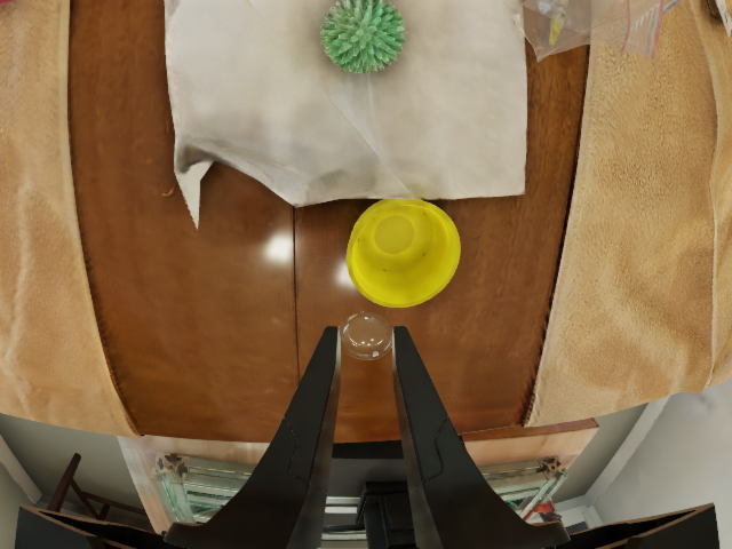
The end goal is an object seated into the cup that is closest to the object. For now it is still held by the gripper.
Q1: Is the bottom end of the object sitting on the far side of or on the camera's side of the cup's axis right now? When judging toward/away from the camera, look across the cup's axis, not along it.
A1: camera's side
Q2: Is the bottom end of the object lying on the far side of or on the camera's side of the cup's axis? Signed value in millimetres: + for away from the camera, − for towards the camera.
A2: -10.7
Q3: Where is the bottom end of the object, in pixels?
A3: (366, 331)
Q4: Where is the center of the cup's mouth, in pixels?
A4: (405, 257)
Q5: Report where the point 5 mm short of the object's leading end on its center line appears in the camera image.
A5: (366, 340)
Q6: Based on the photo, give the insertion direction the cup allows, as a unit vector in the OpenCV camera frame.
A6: [-0.11, -0.43, 0.90]
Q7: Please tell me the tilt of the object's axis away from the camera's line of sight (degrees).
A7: 34°
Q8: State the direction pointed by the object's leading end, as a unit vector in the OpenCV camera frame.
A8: [-0.05, -0.43, 0.90]
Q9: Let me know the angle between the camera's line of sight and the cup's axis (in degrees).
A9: 26°
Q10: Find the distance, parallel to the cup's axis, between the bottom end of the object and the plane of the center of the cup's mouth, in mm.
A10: 66.4 mm
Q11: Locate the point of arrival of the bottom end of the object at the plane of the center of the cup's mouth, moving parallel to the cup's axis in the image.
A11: (351, 256)
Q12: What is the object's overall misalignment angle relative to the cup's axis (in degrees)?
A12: 3°
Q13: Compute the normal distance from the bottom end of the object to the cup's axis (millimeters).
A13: 27.4 mm
